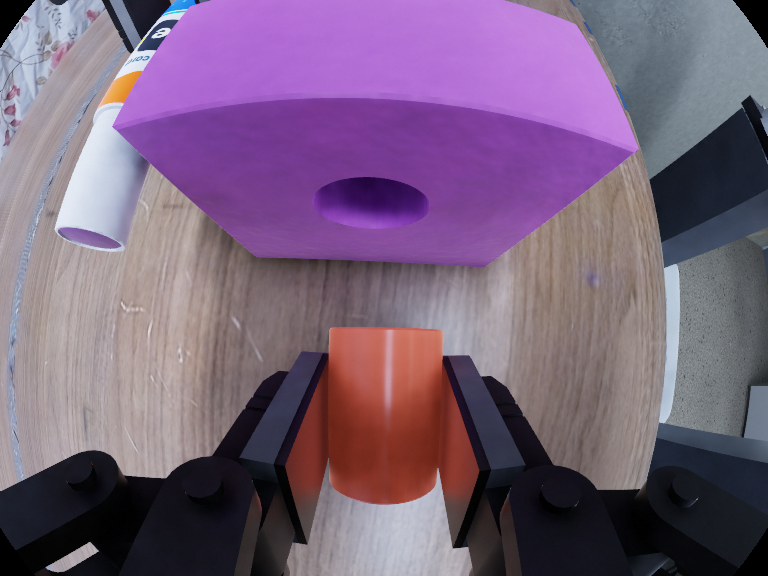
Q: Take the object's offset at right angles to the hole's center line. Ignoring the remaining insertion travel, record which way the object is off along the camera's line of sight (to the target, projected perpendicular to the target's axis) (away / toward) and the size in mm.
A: Toward, 3 mm

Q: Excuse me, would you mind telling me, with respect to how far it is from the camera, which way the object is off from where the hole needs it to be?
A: Too near the camera

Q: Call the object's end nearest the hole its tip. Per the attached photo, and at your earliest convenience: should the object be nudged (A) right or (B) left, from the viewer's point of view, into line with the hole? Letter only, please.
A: B

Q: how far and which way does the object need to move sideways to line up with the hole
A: 5 mm left
